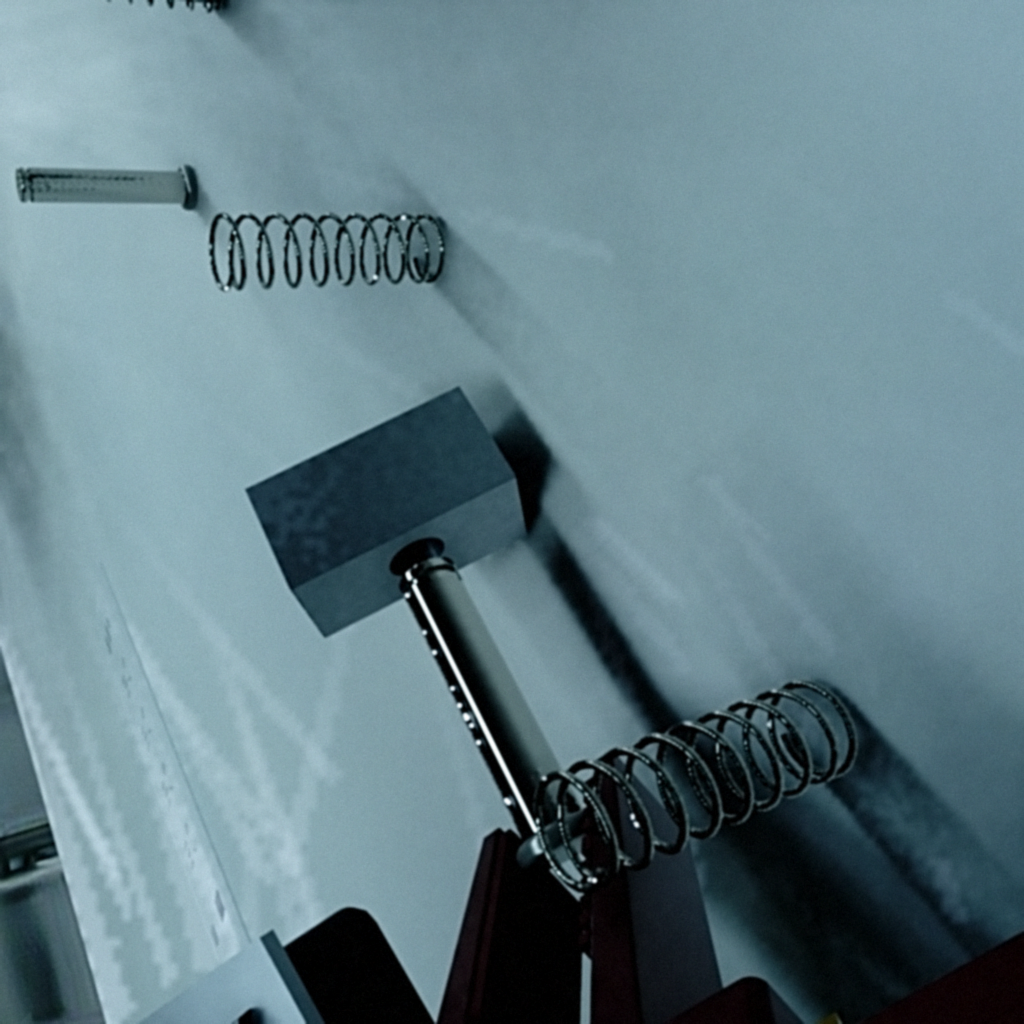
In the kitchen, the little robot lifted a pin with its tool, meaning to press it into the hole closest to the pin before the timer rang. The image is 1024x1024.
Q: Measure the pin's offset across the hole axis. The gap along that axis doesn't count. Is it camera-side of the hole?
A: Yes.

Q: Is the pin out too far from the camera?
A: No

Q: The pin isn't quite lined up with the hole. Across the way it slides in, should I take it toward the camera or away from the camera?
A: away
